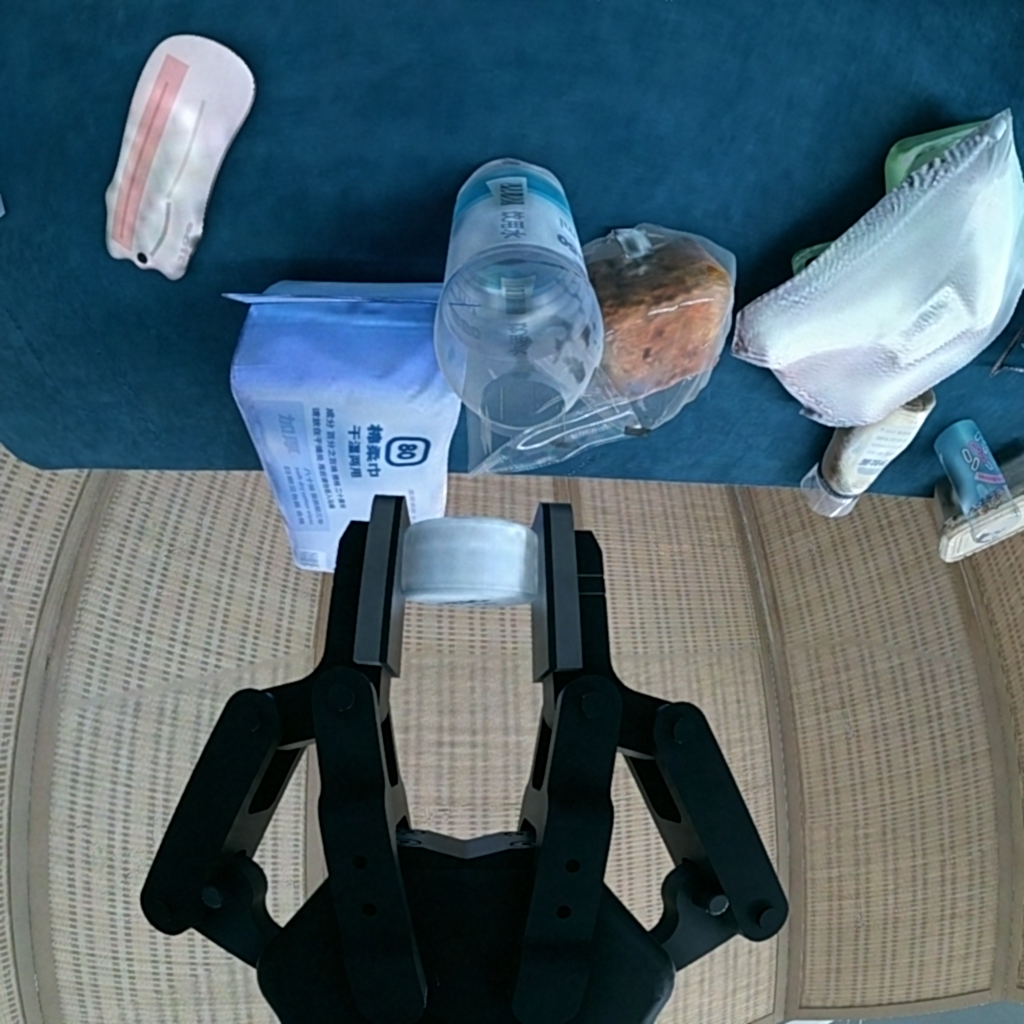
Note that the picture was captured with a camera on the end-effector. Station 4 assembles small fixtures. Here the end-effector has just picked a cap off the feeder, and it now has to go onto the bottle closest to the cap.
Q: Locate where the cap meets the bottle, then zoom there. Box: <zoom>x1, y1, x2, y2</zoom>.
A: <zoom>230, 320, 660, 750</zoom>
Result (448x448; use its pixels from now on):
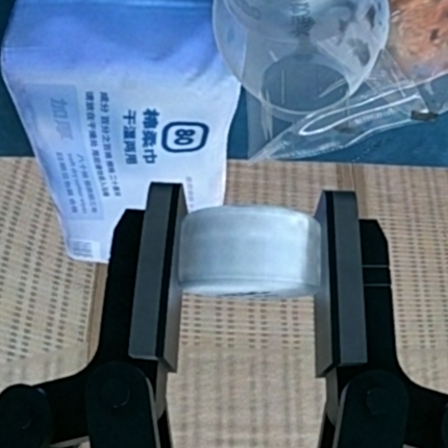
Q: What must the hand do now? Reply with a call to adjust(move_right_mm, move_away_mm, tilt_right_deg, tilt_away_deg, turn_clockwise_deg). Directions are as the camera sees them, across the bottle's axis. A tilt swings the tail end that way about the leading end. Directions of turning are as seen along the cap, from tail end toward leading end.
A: adjust(14.0, 10.2, 2, -15, 0)
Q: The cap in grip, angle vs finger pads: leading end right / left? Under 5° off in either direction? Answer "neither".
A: neither
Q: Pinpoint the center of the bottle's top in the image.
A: [306, 128]
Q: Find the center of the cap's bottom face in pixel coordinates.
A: [250, 220]
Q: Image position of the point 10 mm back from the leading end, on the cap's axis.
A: [249, 265]
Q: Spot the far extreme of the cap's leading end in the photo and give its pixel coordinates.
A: [255, 235]
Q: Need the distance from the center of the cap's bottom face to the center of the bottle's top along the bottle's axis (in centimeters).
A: 3.35 cm
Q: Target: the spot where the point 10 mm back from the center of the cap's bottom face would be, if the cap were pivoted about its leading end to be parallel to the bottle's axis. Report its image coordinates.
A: [250, 262]
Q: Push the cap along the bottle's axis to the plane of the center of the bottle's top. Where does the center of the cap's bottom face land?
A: [253, 104]
